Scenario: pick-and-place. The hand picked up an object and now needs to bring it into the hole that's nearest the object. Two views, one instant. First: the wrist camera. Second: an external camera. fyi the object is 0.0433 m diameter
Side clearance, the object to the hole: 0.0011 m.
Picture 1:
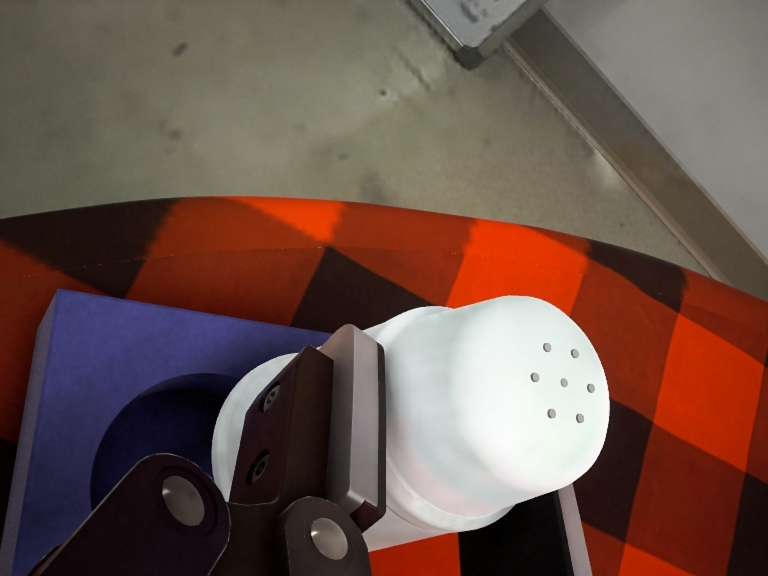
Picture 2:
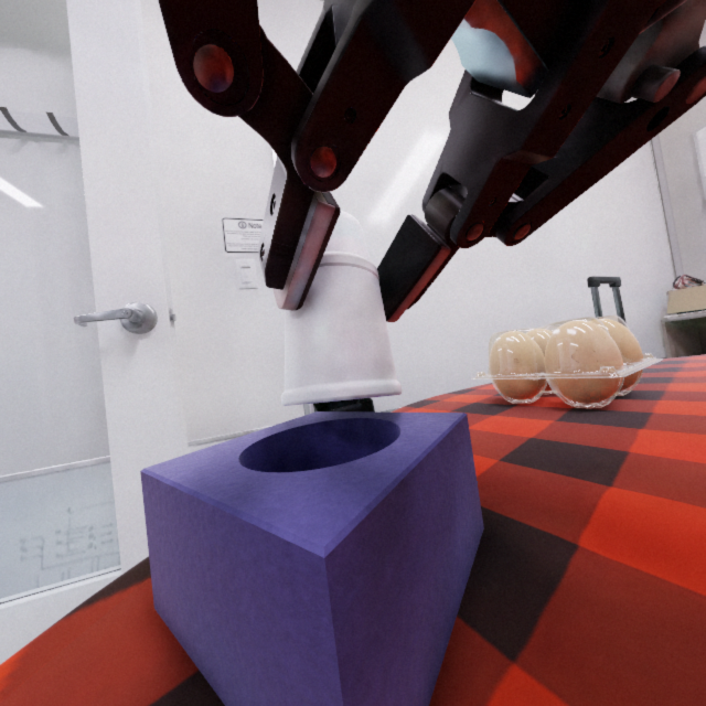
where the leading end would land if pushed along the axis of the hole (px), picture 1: (295, 462)
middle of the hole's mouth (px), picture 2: (323, 437)
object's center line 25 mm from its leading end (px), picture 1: (376, 438)
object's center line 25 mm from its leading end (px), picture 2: (337, 334)

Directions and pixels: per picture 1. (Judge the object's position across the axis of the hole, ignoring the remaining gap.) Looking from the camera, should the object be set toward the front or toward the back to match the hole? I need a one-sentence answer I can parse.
It should be set toward the front.

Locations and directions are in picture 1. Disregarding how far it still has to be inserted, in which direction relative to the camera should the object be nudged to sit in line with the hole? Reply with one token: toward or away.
toward
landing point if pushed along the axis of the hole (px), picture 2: (345, 420)
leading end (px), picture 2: (342, 400)
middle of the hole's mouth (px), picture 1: (207, 483)

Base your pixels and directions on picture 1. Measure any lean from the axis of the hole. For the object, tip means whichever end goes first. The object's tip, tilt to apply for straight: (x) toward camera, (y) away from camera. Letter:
y

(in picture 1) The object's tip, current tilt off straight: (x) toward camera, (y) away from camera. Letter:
x
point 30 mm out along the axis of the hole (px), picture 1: (255, 470)

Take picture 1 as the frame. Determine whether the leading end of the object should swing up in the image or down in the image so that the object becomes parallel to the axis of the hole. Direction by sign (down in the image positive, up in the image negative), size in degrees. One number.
0
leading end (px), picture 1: (308, 458)
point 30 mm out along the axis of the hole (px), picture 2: (310, 336)

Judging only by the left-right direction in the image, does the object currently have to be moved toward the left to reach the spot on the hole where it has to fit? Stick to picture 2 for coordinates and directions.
Yes

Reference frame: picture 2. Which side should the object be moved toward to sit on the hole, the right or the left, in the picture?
left
